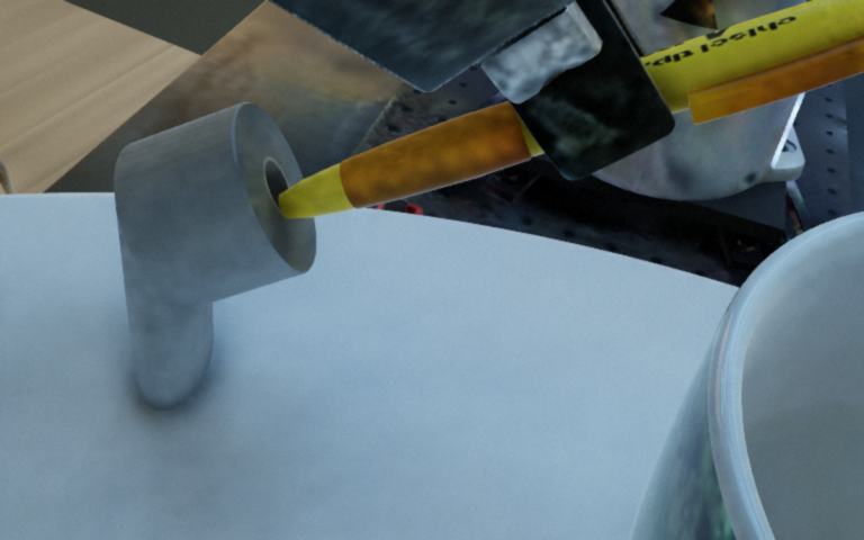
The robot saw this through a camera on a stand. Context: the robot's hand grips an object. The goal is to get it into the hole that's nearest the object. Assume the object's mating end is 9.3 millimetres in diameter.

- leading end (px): [282, 207]
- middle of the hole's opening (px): [278, 187]
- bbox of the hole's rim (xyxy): [265, 160, 291, 214]
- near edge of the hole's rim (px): [269, 190]
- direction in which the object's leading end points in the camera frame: [-0.94, 0.28, 0.21]
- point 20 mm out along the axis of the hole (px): [367, 157]
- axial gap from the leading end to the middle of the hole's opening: 1.4 mm
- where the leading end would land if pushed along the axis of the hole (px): [275, 209]
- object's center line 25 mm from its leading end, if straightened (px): [398, 168]
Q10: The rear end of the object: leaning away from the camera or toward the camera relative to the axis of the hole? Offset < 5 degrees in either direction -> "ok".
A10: ok
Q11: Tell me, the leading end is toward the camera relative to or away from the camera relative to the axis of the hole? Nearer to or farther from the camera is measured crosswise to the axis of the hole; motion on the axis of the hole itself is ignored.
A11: toward
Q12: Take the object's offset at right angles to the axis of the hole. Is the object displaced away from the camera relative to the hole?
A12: No
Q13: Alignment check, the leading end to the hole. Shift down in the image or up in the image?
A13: up
